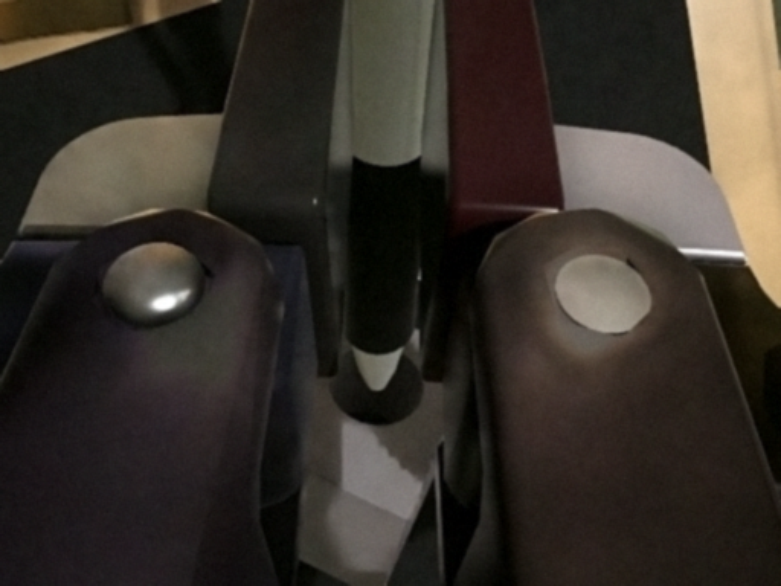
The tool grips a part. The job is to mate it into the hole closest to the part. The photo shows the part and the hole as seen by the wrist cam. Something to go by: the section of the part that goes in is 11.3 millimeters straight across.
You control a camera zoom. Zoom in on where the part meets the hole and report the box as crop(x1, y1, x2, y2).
crop(240, 250, 490, 500)
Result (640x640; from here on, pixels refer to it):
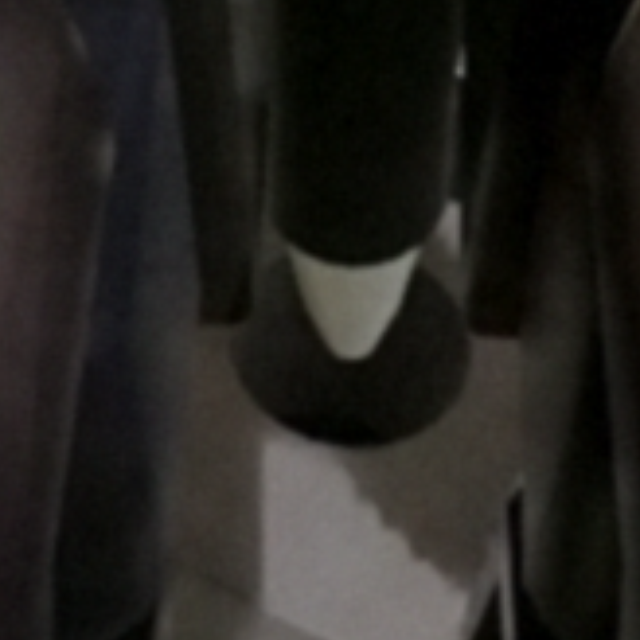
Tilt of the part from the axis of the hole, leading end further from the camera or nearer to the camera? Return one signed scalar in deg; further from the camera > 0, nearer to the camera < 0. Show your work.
If it were straight, the part would be seen about 35° from end-on
It's seen about 30° from end-on
Its rear end leans 35 - 30 = 5° nearer to the camera, so its leading end points further from the camera
=> 5
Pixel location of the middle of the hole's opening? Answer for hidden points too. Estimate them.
(350, 340)
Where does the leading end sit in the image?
(351, 335)
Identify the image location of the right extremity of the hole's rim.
(471, 364)
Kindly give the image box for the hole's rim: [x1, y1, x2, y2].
[228, 243, 471, 447]
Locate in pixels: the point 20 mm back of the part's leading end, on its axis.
(356, 167)
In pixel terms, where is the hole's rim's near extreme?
(330, 445)
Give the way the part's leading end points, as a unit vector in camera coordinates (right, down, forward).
[-0.03, 0.60, 0.80]
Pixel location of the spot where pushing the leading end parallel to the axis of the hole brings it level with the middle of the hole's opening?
(349, 344)
